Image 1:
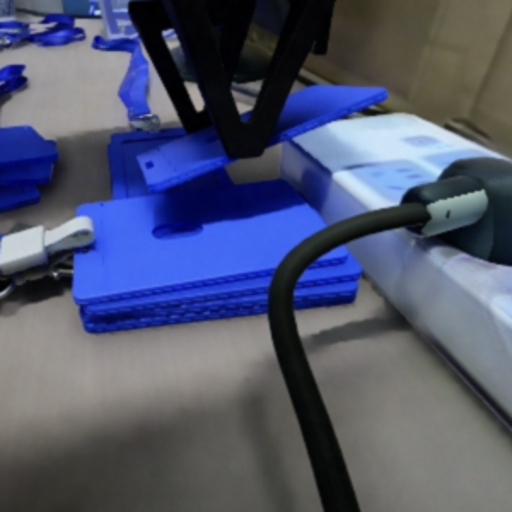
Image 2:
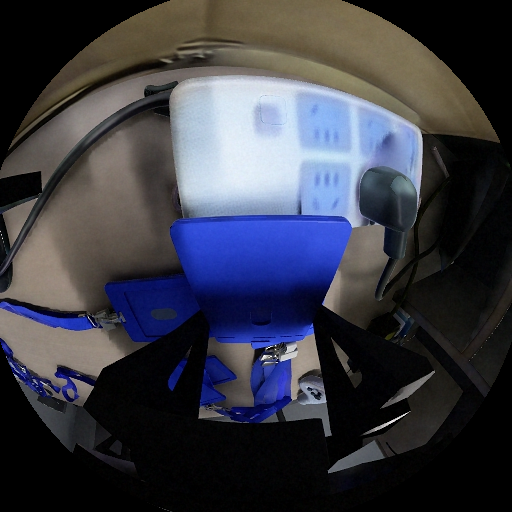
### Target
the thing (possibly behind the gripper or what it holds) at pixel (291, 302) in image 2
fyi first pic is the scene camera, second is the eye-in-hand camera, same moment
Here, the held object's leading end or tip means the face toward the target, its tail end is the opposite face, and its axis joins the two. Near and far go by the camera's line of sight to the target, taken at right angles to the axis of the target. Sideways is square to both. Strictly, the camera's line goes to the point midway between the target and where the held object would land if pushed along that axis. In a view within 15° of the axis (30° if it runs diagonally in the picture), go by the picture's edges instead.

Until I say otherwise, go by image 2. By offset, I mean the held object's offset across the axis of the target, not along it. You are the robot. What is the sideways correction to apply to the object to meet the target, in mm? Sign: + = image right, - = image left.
+17.4 mm
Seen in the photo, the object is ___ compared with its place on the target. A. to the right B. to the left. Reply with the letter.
B
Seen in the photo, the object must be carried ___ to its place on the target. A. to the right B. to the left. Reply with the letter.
A
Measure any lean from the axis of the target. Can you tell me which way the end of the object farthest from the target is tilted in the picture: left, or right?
Left
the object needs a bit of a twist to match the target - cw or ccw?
cw
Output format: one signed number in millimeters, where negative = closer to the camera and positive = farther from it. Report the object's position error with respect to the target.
-43.1
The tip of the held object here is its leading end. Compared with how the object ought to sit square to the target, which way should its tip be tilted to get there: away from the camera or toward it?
Away from the camera
